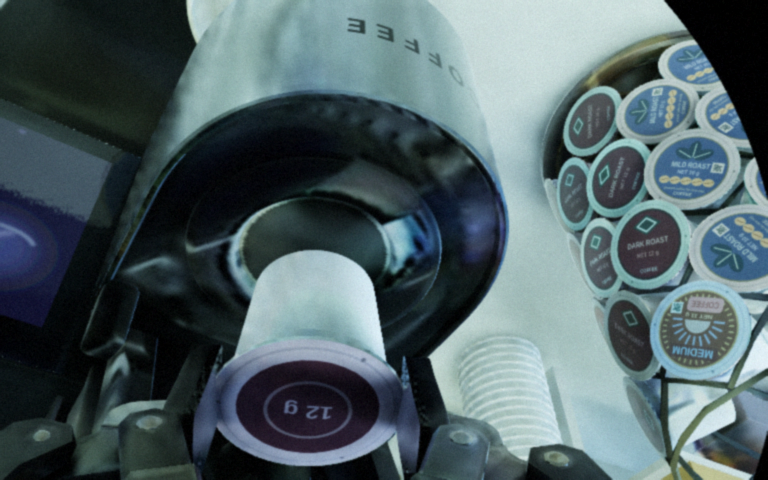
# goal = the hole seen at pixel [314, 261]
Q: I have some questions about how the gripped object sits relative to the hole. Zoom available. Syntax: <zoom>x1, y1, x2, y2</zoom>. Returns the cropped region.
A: <zoom>130, 60, 530, 460</zoom>
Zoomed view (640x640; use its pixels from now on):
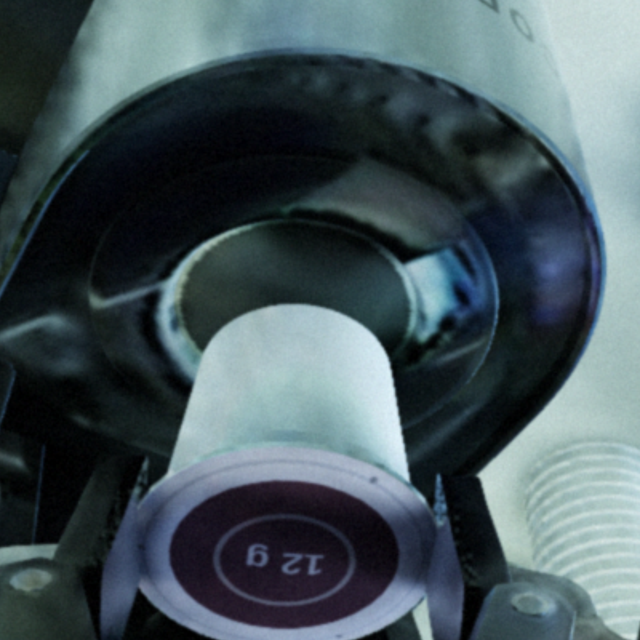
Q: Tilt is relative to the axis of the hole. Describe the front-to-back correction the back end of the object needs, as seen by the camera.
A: Leaning away from the camera
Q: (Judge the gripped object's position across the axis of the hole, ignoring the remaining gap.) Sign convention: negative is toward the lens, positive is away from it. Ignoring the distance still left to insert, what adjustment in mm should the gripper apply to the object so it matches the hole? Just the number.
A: 4.4
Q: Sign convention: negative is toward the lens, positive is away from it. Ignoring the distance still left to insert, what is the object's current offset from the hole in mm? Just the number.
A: -4.4
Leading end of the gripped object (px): (296, 376)
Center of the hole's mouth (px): (295, 323)
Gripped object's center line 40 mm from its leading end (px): (287, 538)
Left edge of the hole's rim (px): (162, 316)
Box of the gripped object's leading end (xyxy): [199, 301, 390, 443]
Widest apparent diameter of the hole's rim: 263 px
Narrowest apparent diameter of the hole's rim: 188 px
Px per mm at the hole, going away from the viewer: 3.5
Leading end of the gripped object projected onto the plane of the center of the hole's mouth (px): (299, 307)
